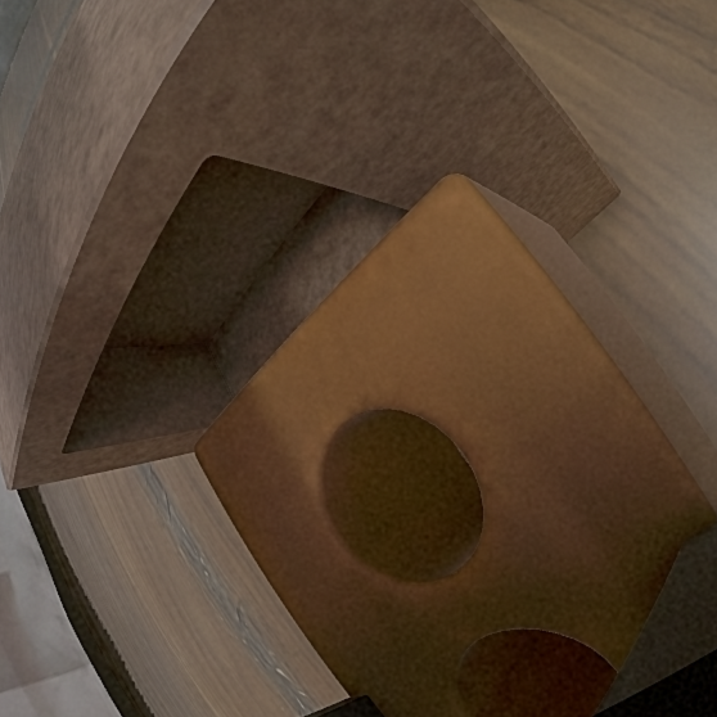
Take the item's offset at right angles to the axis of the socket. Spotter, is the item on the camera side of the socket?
No

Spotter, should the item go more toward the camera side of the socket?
Yes

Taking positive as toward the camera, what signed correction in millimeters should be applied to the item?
+3.3 mm

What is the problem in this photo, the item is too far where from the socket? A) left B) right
B

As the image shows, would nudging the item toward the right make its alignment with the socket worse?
Yes

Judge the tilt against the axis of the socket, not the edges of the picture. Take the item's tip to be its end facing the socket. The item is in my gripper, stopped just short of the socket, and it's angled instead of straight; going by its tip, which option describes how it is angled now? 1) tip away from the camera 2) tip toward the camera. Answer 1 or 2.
2
